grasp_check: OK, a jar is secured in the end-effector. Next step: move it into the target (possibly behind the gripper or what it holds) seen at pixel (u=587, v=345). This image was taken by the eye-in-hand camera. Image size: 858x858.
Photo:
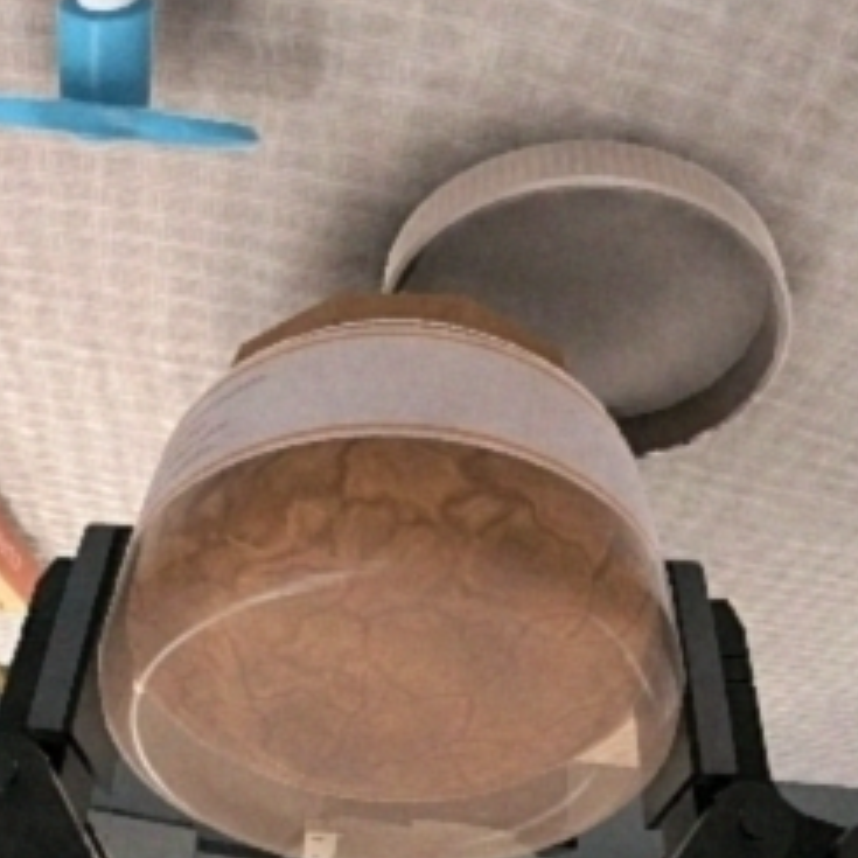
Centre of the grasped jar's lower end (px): x=400, y=470
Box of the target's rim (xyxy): [393, 187, 777, 461]
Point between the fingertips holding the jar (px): x=393, y=551
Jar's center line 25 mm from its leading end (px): x=395, y=565
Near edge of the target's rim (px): x=605, y=187
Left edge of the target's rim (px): x=393, y=340
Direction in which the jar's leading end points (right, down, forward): [0.06, -0.70, 0.71]
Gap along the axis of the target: 28 mm
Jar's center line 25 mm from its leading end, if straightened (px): x=387, y=589
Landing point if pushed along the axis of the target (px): x=411, y=358
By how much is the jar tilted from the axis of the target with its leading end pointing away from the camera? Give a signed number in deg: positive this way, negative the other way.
15
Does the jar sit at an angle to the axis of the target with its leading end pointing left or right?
Left
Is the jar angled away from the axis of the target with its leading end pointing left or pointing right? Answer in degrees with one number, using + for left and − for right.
4
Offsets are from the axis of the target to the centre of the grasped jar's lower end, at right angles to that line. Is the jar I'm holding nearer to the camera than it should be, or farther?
It's farther than it should be.
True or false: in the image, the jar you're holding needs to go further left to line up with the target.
False
